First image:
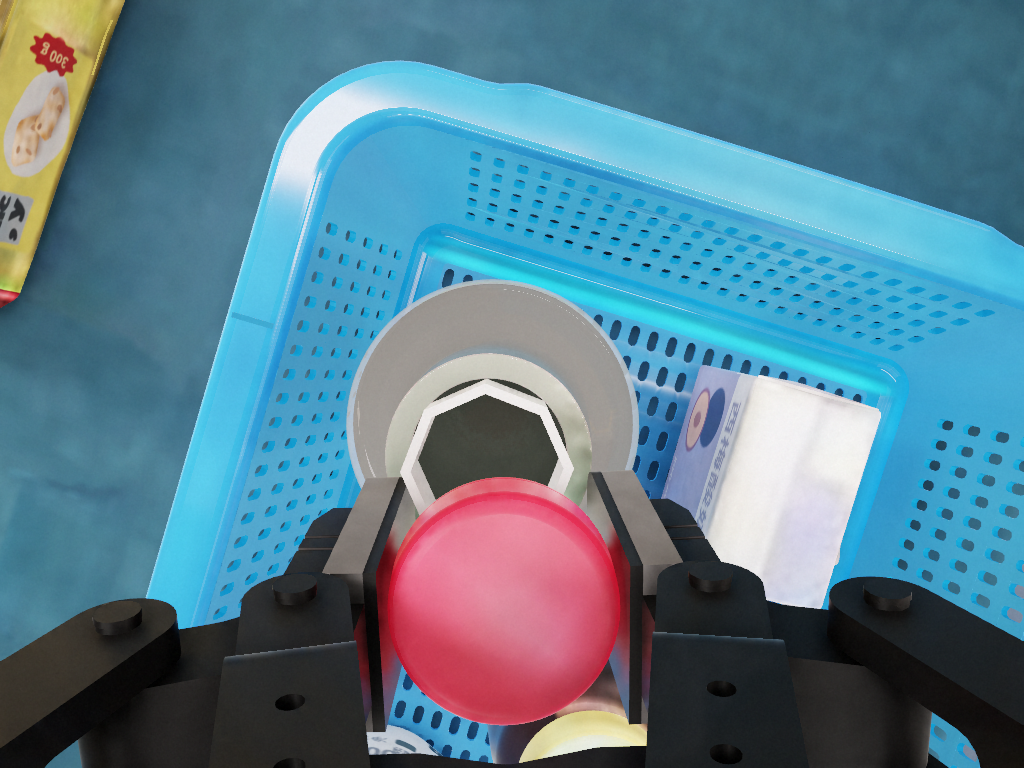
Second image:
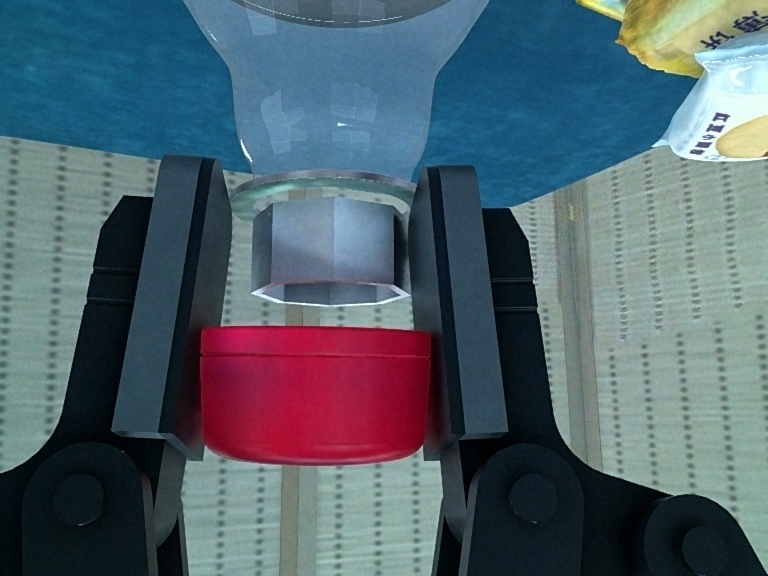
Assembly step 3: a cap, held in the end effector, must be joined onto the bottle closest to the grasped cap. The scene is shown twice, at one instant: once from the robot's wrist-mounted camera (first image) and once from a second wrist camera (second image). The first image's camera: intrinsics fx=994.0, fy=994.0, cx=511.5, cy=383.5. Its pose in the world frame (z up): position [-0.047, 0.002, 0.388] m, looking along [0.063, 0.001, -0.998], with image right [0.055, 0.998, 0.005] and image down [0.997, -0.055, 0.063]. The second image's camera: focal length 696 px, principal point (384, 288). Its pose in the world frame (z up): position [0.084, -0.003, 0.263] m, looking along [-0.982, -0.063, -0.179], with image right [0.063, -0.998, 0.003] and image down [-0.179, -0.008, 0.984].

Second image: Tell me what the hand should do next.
Swing the cap's back end 4° towards the camera, pivoting on its leading end. Shift the cap 1.9 mm right and 15.3 mm away from the camera. Then guide it straight on.
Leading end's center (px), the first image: (503, 586)
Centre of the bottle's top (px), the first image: (486, 470)
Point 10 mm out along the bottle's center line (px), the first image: (485, 481)
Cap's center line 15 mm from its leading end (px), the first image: (504, 610)
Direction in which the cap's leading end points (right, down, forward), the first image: [-0.02, 0.01, 1.00]
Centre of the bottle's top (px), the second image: (331, 294)
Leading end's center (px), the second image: (318, 331)
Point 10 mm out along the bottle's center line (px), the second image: (331, 357)
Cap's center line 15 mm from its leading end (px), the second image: (315, 444)
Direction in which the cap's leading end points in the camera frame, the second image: [0.02, -0.99, 0.11]
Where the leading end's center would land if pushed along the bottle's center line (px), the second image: (318, 275)
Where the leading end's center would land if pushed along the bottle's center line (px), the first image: (503, 572)
